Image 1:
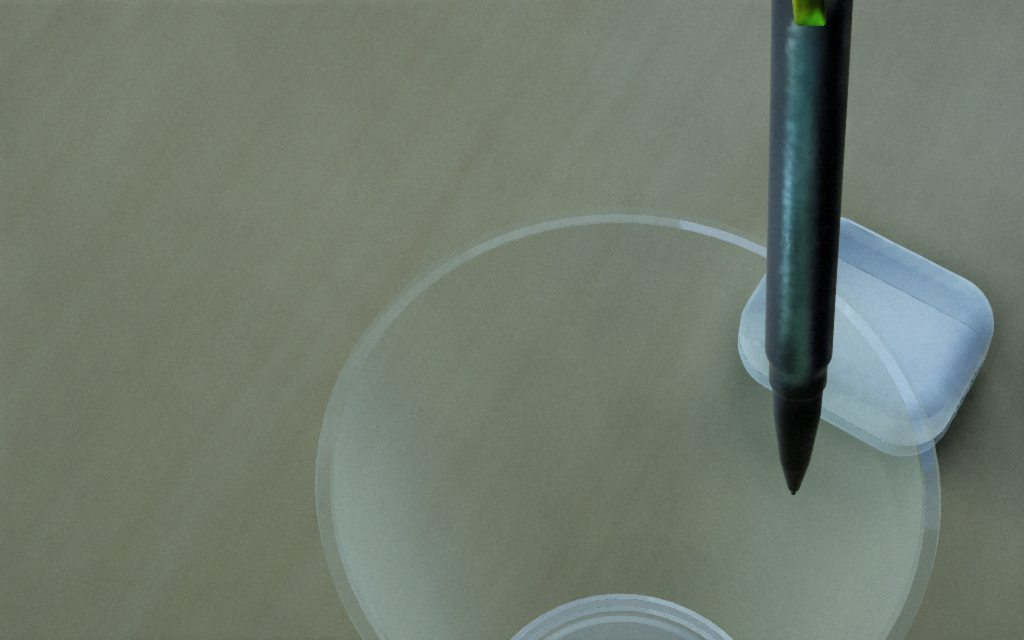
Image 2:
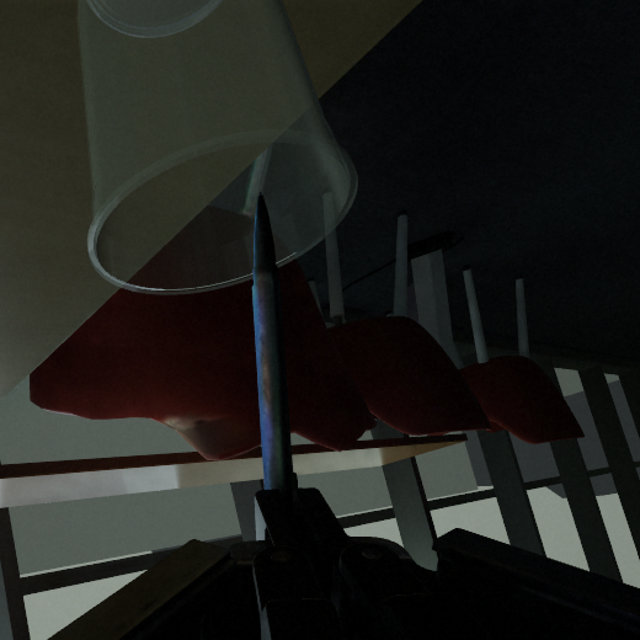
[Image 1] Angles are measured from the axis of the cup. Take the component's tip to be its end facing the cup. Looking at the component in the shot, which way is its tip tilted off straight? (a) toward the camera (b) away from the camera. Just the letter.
a
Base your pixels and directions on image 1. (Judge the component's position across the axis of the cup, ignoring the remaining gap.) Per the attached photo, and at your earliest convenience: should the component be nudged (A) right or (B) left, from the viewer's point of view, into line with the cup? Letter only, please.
B
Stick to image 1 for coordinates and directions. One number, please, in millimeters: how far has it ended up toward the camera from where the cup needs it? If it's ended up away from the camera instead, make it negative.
+2.5 mm
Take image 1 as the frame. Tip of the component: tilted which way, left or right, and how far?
5° to the right
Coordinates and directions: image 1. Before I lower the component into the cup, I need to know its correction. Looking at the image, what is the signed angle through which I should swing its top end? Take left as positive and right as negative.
-5°
